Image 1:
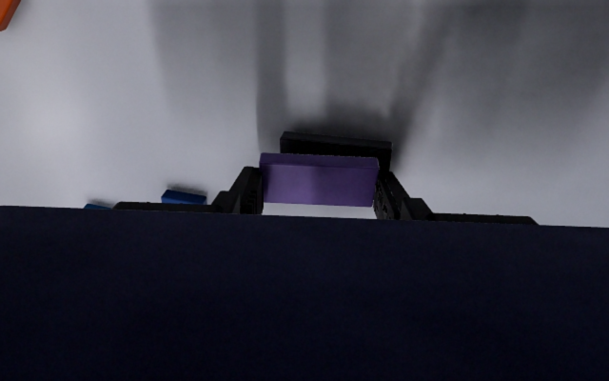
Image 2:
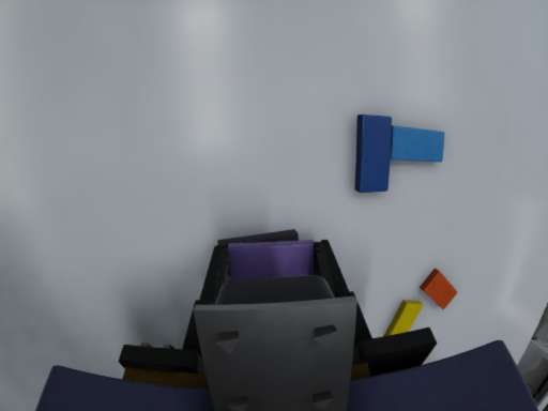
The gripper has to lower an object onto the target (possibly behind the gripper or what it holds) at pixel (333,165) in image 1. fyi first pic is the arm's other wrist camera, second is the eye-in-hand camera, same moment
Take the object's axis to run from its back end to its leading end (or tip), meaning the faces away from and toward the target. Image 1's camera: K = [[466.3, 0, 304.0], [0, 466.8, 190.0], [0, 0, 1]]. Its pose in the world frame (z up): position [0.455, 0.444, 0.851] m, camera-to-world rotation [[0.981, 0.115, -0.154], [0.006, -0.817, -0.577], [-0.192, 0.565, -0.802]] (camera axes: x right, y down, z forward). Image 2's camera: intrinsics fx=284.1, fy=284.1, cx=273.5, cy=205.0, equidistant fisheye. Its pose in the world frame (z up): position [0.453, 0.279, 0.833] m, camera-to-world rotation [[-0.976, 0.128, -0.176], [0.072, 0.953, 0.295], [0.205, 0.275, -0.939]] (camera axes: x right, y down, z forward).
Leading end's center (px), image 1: (317, 174)
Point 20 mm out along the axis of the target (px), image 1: (325, 195)
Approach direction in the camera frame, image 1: [0.19, -0.57, 0.80]
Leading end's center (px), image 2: (272, 259)
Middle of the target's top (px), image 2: (260, 255)
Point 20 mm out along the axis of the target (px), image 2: (267, 273)
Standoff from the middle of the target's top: 7.0 mm
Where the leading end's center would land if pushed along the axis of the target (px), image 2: (269, 253)
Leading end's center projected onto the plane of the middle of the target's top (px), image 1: (320, 165)
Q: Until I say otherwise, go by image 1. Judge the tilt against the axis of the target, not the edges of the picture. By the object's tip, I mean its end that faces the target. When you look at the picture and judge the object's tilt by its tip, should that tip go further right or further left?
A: The tip should go further right.
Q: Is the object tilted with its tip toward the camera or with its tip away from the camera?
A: It's tilted 4.1° with its tip toward the camera.
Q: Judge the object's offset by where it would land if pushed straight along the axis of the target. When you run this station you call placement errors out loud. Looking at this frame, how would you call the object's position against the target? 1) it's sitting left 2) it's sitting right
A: 1
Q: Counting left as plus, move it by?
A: -4.8 mm
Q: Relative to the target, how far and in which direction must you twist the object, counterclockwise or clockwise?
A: Twist it 2.6° counterclockwise.
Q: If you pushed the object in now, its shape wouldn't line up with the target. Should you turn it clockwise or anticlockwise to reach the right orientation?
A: Turn it anticlockwise.
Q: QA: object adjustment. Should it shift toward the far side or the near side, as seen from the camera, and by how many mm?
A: Near side, 1.4 mm
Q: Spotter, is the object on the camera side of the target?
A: No
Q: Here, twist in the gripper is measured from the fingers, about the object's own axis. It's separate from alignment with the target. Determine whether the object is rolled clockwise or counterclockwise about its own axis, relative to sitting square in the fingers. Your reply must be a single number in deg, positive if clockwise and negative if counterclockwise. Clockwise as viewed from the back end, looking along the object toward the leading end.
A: 0.6
